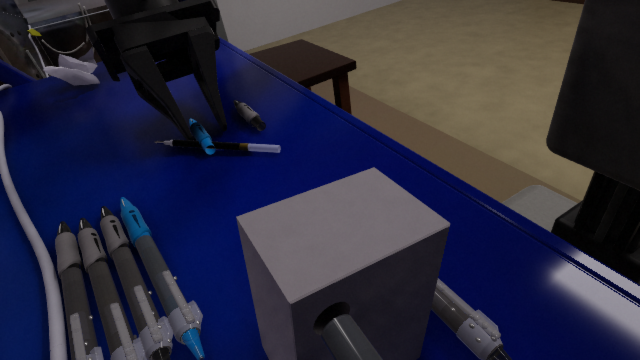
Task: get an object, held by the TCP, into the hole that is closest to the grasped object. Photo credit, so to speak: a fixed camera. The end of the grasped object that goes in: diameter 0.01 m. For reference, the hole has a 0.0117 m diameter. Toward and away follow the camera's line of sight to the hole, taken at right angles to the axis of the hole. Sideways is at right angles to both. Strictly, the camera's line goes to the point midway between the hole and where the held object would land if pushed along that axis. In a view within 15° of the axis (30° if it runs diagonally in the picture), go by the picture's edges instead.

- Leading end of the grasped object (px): x=336, y=327
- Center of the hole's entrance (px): x=332, y=318
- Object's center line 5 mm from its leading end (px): x=346, y=342
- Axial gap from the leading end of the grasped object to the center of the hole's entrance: 1.6 mm
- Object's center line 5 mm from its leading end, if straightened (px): x=346, y=342
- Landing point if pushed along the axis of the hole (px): x=333, y=323

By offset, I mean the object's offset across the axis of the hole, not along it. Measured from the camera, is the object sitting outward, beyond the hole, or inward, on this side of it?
Outward

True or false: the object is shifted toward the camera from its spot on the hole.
False
